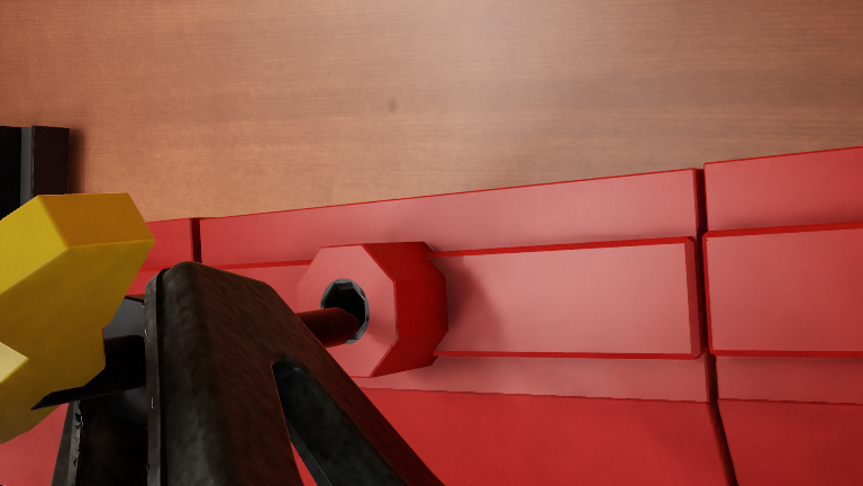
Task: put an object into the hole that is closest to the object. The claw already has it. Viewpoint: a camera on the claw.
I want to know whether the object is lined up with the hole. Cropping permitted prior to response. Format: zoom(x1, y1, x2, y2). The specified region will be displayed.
zoom(260, 220, 450, 410)
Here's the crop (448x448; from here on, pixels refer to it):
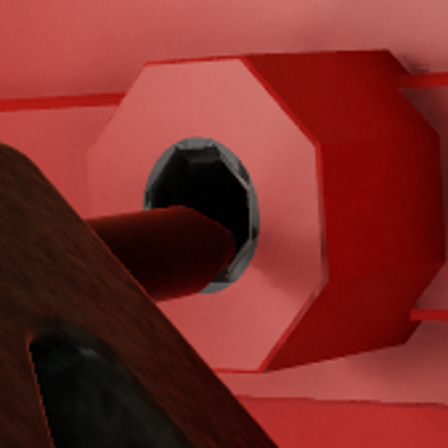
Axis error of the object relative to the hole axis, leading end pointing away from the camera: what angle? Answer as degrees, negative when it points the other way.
14
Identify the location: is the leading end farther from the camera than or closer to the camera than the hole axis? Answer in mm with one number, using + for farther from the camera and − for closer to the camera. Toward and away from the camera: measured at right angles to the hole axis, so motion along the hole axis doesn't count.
-3.3
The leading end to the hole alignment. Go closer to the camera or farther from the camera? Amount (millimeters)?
Farther, 3.3 mm
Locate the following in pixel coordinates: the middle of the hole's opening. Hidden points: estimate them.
(199, 215)
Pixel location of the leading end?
(220, 244)
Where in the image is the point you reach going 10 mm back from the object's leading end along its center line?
(150, 256)
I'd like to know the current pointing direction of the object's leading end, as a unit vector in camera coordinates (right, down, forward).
[0.38, 0.00, 0.92]
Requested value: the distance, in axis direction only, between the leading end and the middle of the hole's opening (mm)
1.9 mm
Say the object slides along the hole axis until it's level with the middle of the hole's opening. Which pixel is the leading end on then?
(239, 242)
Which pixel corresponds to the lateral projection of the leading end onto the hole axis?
(181, 217)
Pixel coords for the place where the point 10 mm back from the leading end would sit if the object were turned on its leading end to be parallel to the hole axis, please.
(120, 258)
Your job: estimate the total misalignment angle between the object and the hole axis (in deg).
14 degrees
